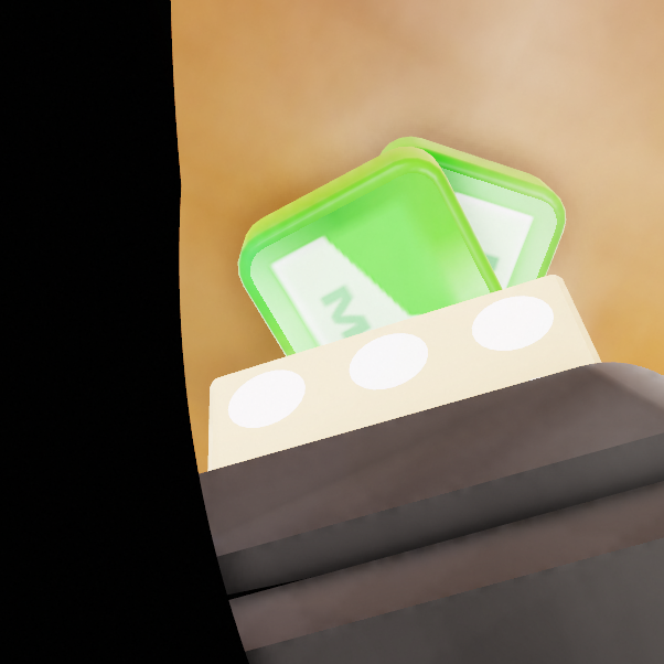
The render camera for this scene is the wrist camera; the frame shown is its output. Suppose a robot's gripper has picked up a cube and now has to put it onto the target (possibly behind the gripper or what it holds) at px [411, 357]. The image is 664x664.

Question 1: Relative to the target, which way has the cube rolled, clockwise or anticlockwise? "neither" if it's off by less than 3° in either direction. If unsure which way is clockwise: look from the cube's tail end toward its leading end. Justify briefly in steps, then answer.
Across its leading end, its midline runs from x=270, y=494 to x=587, y=399
Matched to the target, that would run from x=282, y=510 to x=580, y=379
So it's rolled about 10° clockwise
Answer: Clockwise
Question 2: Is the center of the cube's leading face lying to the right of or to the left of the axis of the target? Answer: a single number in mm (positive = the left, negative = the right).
+0.9
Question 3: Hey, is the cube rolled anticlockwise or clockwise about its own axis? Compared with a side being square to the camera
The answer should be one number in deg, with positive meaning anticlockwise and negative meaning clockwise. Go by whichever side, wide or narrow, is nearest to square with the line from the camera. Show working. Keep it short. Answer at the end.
Across its leading end, its midline runs from x=270, y=494 to x=587, y=399
Square to the camera, that would run from x=266, y=483 to x=588, y=410
So it's rolled about 6° anticlockwise
Answer: +6
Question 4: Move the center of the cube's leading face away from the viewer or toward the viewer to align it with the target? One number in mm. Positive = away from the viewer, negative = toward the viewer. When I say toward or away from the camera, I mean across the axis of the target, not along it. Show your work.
Leading end at x=427, y=447, target at x=411, y=357
Gap along the axis ≈ 70.8 mm
Pushed straight on, it lands at x=397, y=312
Its miss has a component of 47.6 px toward the viewer
Scale that way ≈ 4.05 px/mm
Offset = 47.6 / 4.05 = 11.8 mm
Answer: +11.8
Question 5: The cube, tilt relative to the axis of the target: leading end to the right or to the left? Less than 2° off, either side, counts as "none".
none
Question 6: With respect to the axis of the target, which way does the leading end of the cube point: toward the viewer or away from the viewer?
Toward
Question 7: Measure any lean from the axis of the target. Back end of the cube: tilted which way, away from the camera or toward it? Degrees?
Away from the camera, 18°
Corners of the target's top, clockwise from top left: x=225, y=257, x=428, y=149, x=579, y=448, x=396, y=538
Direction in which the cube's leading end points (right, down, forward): [-0.13, -0.61, 0.78]
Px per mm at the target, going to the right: 4.3
